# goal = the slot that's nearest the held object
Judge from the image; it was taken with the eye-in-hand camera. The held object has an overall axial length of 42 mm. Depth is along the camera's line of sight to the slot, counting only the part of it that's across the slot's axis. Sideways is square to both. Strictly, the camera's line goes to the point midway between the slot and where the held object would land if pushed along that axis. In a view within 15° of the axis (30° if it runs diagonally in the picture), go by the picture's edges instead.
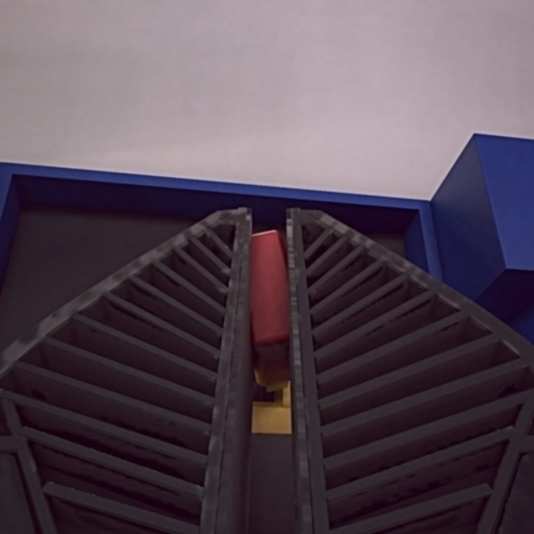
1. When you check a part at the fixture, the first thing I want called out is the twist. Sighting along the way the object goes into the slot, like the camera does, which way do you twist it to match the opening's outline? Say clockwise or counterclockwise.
clockwise

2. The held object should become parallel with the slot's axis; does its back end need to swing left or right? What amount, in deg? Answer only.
right, 6 degrees

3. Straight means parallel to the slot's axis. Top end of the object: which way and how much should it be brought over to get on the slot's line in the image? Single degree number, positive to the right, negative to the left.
6°

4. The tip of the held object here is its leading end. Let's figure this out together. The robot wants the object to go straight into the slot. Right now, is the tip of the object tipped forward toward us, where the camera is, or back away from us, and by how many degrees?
Back away from us, 11 degrees.

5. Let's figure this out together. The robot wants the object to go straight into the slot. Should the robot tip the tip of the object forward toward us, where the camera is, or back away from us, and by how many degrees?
Forward toward us, 11 degrees.

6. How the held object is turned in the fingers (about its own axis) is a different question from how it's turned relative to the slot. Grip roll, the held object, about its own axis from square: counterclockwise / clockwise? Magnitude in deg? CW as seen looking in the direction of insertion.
counterclockwise, 12 degrees

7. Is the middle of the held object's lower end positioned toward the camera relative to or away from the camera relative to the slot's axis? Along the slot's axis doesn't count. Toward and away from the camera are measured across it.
away

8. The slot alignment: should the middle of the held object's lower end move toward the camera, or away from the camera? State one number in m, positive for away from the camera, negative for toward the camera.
-0.0010

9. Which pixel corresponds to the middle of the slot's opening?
[260, 368]

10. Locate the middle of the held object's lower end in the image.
[271, 361]

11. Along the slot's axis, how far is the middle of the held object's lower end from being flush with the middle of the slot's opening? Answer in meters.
0.0027 m

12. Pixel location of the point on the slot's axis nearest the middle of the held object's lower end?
[262, 363]

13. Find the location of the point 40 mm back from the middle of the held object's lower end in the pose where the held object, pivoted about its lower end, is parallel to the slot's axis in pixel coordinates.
[316, 256]
